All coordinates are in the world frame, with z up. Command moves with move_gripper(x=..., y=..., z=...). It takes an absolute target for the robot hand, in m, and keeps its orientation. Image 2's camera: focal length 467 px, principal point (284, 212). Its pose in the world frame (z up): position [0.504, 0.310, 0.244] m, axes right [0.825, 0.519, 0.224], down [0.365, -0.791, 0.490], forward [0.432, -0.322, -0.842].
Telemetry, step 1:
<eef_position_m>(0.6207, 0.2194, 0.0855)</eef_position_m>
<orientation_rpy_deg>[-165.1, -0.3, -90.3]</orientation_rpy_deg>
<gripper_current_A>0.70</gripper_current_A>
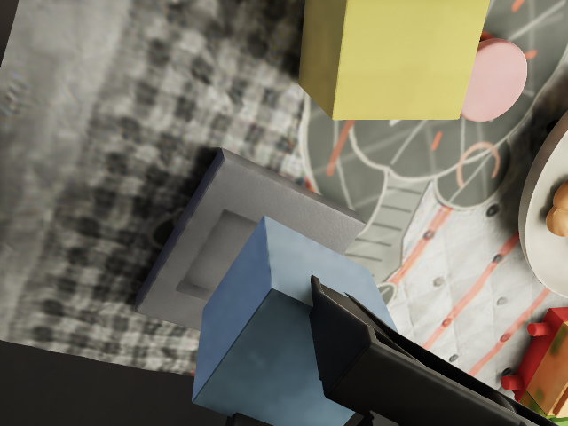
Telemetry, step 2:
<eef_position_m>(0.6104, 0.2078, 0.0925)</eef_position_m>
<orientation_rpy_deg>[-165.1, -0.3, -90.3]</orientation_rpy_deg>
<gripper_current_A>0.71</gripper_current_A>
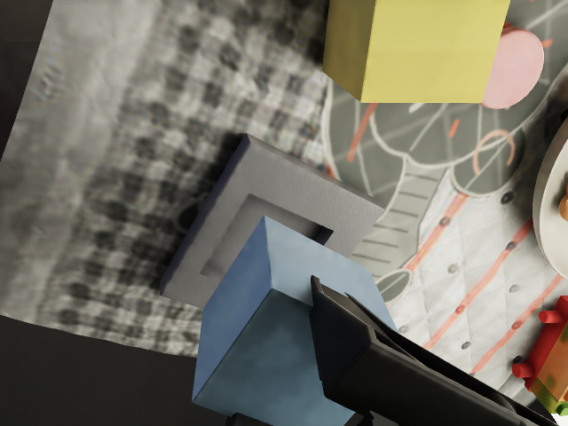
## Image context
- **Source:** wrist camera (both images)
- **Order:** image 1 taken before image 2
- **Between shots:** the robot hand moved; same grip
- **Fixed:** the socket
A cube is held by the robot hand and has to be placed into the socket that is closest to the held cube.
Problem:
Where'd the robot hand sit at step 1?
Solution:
(0.6207, 0.2194, 0.0855)
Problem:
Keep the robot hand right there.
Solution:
move_gripper(x=0.6104, y=0.2078, z=0.0925)
